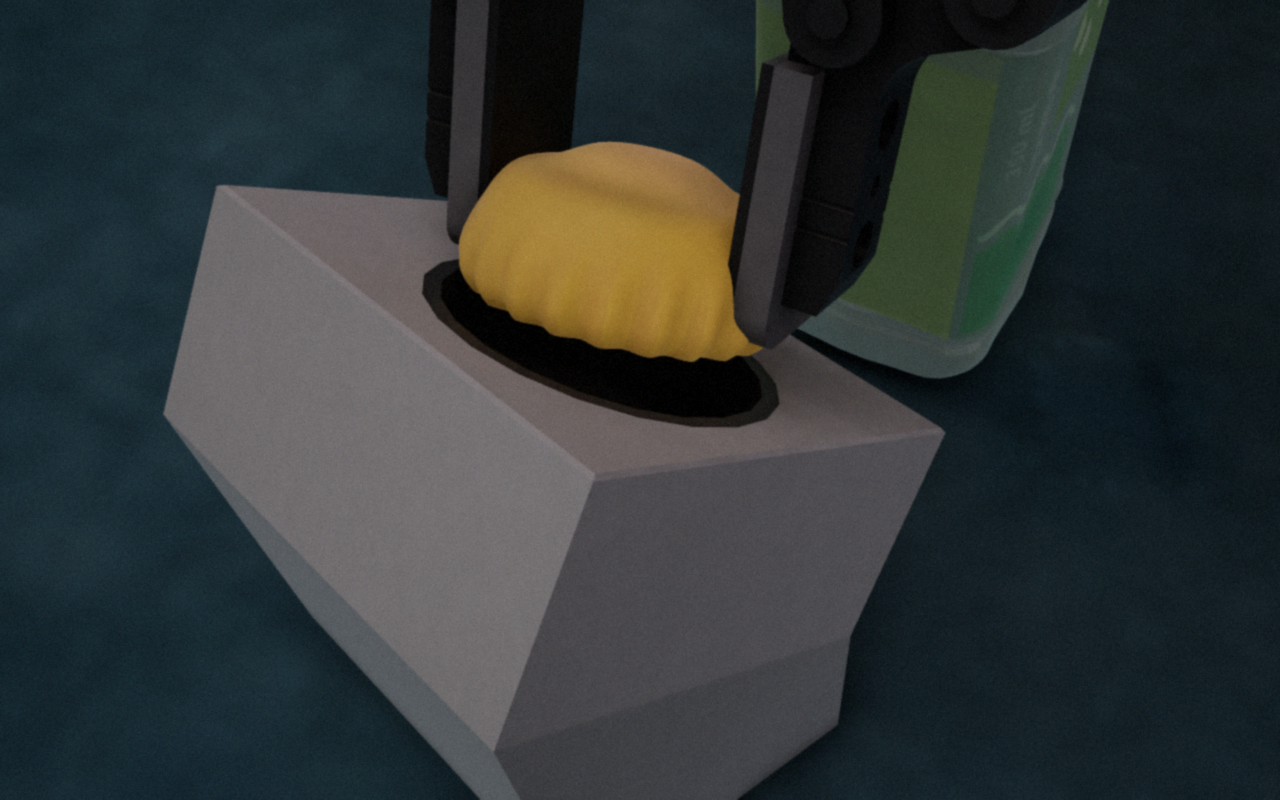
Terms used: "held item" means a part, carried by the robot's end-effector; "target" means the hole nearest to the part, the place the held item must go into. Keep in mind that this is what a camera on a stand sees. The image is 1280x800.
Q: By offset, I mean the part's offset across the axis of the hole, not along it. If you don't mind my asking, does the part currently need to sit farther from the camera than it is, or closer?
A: closer
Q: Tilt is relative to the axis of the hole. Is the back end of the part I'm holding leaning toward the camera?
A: No.
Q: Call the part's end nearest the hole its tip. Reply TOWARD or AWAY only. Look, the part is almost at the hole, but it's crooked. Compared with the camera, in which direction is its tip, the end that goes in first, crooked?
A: TOWARD
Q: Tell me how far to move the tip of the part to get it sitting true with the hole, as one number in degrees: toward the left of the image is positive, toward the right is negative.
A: 6.9°
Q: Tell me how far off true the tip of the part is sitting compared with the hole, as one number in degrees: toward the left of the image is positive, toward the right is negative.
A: -6.9°
